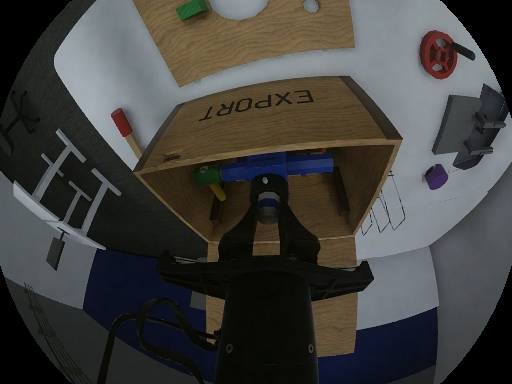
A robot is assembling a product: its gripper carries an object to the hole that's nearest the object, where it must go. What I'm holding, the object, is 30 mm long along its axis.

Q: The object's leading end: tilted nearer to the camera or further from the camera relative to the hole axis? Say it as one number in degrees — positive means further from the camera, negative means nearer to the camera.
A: 0.4
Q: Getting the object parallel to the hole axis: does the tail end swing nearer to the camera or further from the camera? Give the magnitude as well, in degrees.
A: 0.4° further
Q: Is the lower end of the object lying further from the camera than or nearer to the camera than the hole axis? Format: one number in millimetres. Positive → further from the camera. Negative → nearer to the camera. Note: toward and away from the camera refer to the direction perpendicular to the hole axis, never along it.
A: -11
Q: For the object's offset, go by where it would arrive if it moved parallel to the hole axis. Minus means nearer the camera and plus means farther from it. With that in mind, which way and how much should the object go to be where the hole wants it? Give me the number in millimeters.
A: +11 mm
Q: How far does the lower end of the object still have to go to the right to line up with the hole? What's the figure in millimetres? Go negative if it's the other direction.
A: 0
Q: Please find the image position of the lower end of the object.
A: [268, 196]
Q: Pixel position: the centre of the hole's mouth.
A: [268, 201]
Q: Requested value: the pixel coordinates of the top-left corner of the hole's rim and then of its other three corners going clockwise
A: [253, 194], [279, 192], [282, 206], [259, 208]
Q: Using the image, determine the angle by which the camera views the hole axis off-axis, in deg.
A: 57.2
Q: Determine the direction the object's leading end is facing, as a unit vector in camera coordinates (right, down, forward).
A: [0.06, -0.81, 0.59]
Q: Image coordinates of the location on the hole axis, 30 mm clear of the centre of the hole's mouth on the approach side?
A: [268, 224]
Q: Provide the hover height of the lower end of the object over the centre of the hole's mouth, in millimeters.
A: 1
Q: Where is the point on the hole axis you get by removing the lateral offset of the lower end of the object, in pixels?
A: [268, 201]
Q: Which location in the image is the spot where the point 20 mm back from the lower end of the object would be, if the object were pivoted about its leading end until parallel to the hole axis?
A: [268, 212]
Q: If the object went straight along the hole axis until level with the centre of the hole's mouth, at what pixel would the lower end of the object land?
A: [268, 195]
